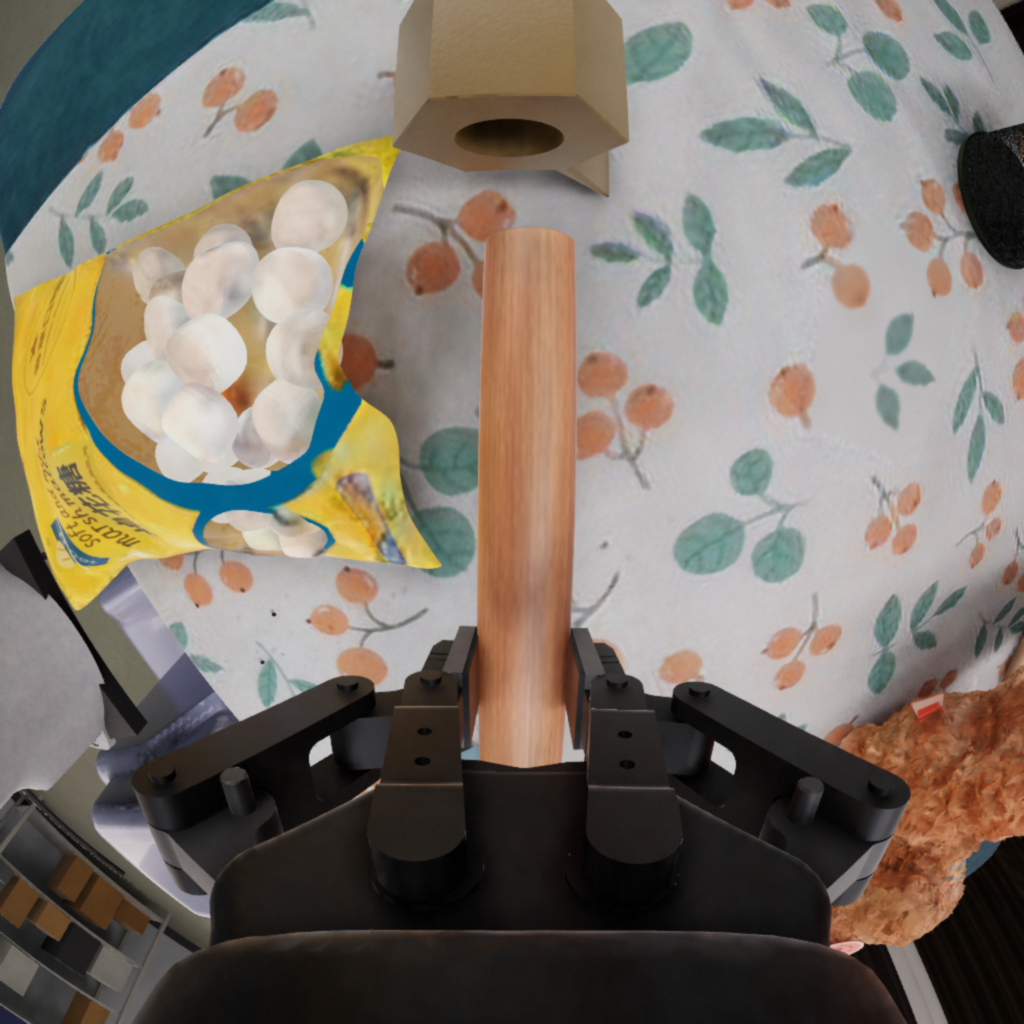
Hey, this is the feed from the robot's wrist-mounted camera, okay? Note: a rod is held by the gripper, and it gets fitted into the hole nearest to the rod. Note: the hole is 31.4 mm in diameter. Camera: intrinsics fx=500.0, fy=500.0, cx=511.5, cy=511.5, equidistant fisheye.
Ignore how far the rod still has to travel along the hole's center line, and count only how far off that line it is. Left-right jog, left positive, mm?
6.1 mm
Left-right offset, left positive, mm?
-6.1 mm
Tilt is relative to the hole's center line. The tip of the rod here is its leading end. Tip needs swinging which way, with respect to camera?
Toward the camera.
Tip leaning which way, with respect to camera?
Away from the camera.
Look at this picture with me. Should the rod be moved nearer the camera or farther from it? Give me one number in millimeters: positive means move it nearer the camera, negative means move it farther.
+2.5 mm
